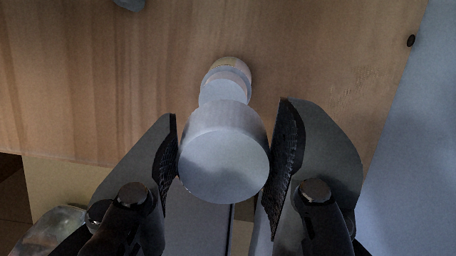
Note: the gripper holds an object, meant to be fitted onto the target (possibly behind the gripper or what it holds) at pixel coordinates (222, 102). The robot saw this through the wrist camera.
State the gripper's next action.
Swing the object's rear end 5 degrees left and 5 degrees toward the camera, pivoting on its leading end. Shift the object 5.6 mm left and 7.7 mm away from the camera. Then guide it straight on.
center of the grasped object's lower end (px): (224, 137)
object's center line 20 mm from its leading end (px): (223, 163)
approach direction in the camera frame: [0.07, -0.39, 0.92]
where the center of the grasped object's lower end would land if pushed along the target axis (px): (233, 93)
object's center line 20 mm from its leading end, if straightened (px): (220, 158)
